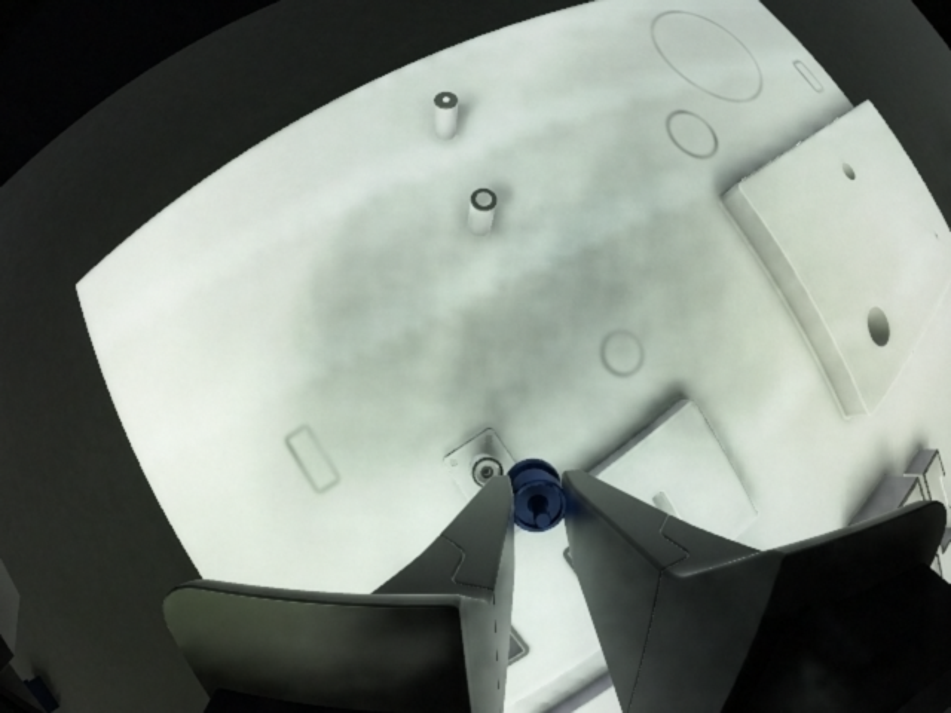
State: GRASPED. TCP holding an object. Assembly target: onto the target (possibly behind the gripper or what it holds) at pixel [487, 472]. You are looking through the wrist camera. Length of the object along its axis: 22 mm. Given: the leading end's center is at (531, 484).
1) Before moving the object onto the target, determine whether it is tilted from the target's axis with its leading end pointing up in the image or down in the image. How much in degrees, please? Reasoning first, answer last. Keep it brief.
Leading end at (531, 484)
20 mm back along its center line: (541, 516)
If it were straight, that would be at (549, 495)
The difference has a component of 21.0 px down in the image
At about 4.56 px/mm, that's 21.0 / 4.56 = 4.6 mm
Its rear end leans asin(4.6 / 20) = 13° that way, so its leading end points up in the image
Final answer: 13° up

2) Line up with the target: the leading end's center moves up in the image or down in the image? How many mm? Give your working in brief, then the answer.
Leading end at (531, 484), target at (487, 472)
Gap along the axis ≈ 5.1 mm
Pushed straight on, it lands at (528, 482)
Its miss has a component of 9.9 px down in the image
Scale that way ≈ 3.73 px/mm
Offset = 9.9 / 3.73 = 2.7 mm
Final answer: 2.7 mm up

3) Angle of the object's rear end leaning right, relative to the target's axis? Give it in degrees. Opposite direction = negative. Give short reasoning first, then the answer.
Leading end at (531, 484)
20 mm back along its center line: (541, 516)
If it were straight, that would be at (549, 495)
The difference has a component of 6.6 px left
At about 4.59 px/mm, that's 6.6 / 4.59 = 1.4 mm
Its rear end leans asin(1.4 / 20) = 4° that way, so its leading end points right
Final answer: -4
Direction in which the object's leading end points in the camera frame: [0.01, -0.08, 1.00]
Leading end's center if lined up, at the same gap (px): (489, 475)
